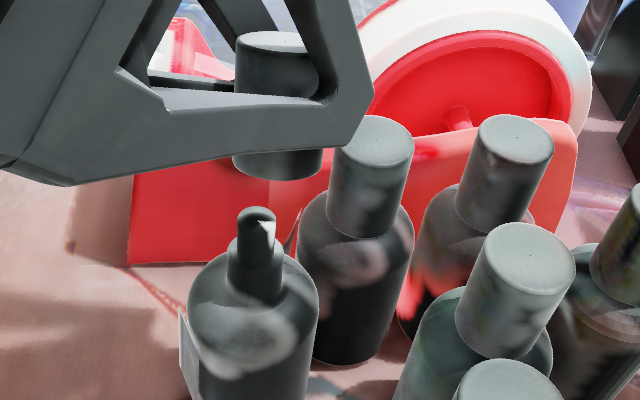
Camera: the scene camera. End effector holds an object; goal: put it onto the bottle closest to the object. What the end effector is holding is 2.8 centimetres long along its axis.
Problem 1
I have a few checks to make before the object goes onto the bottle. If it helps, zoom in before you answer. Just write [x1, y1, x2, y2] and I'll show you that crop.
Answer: [90, 0, 410, 320]
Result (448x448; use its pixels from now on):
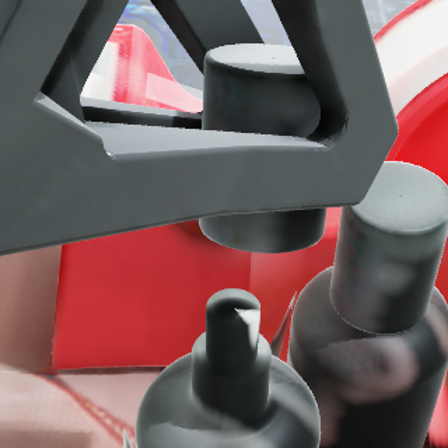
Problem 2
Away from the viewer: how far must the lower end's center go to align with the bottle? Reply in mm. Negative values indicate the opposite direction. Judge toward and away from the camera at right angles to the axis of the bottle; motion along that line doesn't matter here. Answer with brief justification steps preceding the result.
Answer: Lower end at (262, 228), bottle at (233, 308)
Gap along the axis ≈ 9.6 mm
Pushed straight on, it lands at (259, 269)
Its miss has a component of 39.5 px away from the viewer
Scale that way ≈ 4.26 px/mm
Offset = 39.5 / 4.26 = 9.3 mm
So: -9.3
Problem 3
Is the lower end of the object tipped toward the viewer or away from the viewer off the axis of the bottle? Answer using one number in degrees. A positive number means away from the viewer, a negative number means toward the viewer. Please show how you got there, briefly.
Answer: Lower end at (262, 228)
20 mm back along its center line: (269, 110)
If it were straight, that would be at (268, 130)
The difference has a component of 25.6 px away from the viewer
At about 3.86 px/mm, that's 25.6 / 3.86 = 6.6 mm
Its top leans asin(6.6 / 20) = 19° that way, so its lower end points toward the viewer
So: -19
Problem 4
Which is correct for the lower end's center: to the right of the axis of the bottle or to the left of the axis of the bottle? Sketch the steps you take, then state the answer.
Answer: Lower end at (262, 228), bottle at (233, 308)
Gap along the axis ≈ 9.6 mm
Pushed straight on, it lands at (259, 269)
Its miss has a component of 24.1 px to the right
Scale that way ≈ 5.92 px/mm
Offset = 24.1 / 5.92 = 4.1 mm
So: Right
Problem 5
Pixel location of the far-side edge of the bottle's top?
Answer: (234, 288)
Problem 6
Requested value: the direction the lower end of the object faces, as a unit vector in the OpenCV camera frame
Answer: [-0.09, 0.90, 0.44]
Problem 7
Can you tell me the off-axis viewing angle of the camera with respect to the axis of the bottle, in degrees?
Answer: 43
